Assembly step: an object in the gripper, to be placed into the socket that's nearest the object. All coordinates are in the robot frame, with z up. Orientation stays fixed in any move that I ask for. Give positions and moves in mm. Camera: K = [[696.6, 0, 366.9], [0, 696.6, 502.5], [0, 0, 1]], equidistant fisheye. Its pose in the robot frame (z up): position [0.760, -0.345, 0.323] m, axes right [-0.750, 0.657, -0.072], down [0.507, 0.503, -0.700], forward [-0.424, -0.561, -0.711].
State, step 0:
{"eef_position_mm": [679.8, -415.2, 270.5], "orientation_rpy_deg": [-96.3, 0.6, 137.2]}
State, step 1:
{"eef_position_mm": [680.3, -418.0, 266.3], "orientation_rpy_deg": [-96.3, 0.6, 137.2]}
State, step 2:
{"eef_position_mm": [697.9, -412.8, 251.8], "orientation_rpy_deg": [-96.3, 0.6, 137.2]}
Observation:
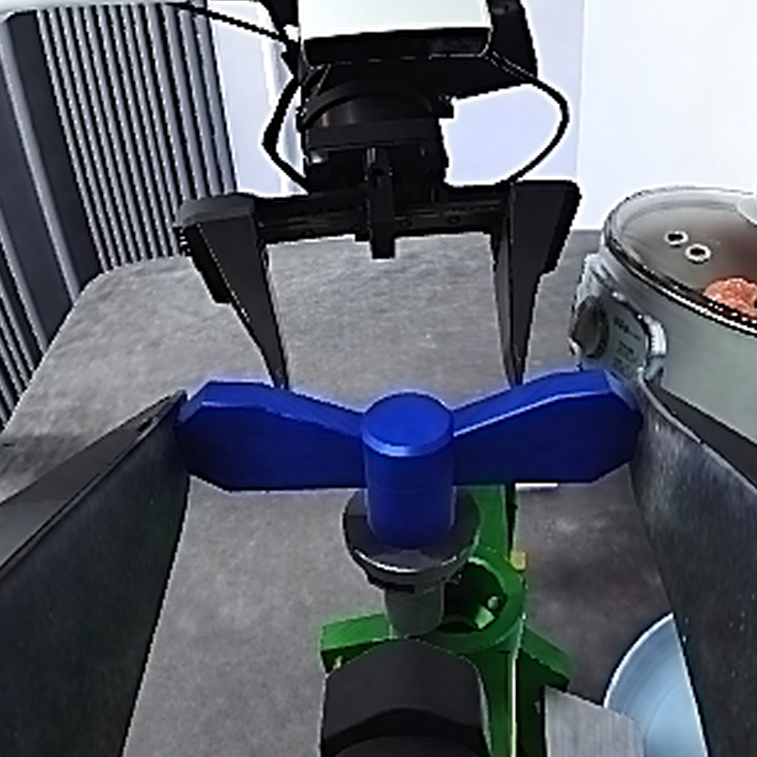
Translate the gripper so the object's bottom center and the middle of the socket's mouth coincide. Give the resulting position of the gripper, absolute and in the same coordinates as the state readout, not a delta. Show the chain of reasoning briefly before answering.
Now at [697.9, -412.8, 251.8]
Move by [-10.7, 1.9, -0.7]
x: 697.9 - 10.7 = 687.2
y: -412.8 + 1.9 = -410.9
z: 251.8 - 0.7 = 251.1
Answer: [687.2, -410.9, 251.1]

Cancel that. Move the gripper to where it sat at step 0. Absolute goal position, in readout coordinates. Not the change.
[679.8, -415.2, 270.5]

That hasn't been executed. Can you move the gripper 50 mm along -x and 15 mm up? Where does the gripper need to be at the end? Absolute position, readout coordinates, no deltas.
[647.9, -412.8, 266.8]
